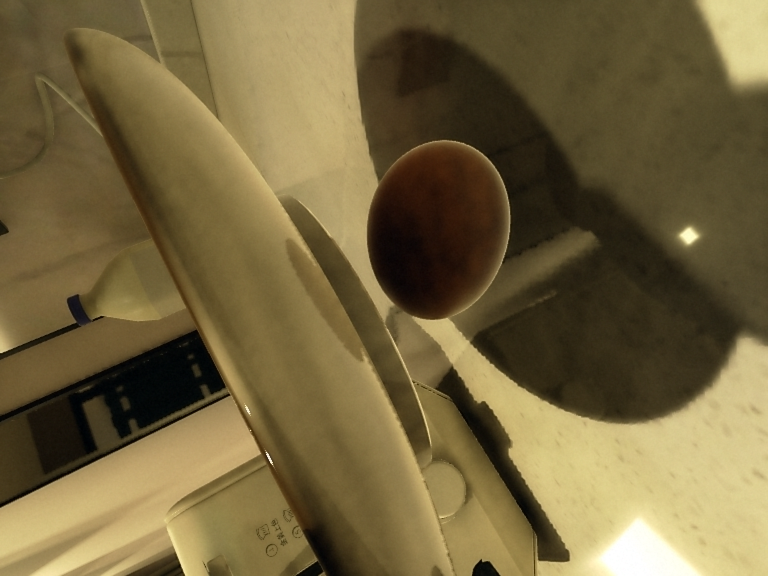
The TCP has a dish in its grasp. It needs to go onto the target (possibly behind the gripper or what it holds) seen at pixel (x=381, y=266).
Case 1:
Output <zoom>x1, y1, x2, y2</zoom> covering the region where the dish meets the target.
<zoom>190, 176, 590, 576</zoom>
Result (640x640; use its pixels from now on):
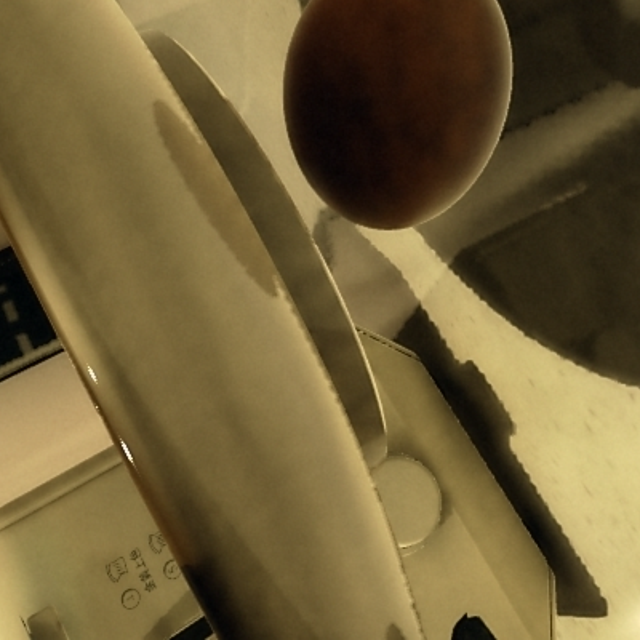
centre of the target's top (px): [305, 144]
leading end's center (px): [253, 253]
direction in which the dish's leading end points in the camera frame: [0.85, -0.43, 0.29]
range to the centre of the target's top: 15.6 cm
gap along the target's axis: 16.4 mm
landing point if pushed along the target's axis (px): [330, 215]
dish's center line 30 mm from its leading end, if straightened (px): [99, 327]

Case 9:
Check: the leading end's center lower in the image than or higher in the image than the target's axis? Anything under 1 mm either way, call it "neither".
lower

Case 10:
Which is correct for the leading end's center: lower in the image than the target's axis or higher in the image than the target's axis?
lower

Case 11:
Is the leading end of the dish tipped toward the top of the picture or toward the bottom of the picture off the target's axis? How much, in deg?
up, 1.9 degrees

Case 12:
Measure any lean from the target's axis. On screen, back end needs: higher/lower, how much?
Higher, 1.9°

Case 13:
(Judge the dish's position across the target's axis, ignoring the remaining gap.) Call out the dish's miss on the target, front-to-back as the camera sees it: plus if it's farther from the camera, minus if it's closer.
+4.9 mm

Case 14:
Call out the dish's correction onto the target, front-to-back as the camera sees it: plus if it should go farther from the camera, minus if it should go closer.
-4.9 mm

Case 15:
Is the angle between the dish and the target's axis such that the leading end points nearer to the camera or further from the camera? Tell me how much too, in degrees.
nearer, 1.0 degrees
